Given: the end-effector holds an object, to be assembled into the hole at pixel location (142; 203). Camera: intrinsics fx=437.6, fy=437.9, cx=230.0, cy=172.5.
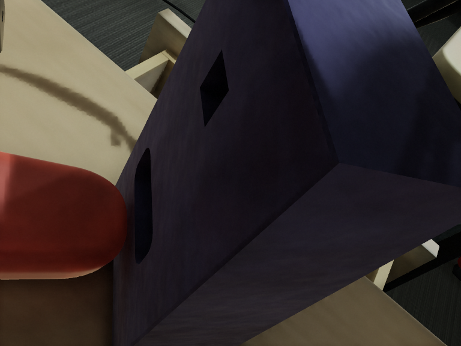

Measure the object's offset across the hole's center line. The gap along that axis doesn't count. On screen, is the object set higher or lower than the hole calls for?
lower
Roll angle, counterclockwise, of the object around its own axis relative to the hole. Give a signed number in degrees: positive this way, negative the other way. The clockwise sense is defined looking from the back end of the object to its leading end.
-6
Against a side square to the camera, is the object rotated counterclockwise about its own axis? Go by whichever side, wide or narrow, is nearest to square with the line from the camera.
yes
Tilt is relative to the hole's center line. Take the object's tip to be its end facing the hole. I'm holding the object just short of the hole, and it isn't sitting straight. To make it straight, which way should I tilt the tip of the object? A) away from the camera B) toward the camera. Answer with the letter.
B
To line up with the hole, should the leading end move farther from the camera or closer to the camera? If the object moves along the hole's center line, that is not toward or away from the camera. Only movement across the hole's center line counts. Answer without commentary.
closer
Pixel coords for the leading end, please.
(119, 226)
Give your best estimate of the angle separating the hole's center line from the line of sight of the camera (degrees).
75°
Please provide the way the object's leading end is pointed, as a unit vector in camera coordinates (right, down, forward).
[0.78, 0.17, 0.61]
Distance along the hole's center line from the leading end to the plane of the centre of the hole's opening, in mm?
2.7 mm
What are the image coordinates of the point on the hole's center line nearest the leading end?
(135, 202)
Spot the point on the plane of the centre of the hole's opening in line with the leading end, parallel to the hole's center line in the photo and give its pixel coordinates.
(126, 226)
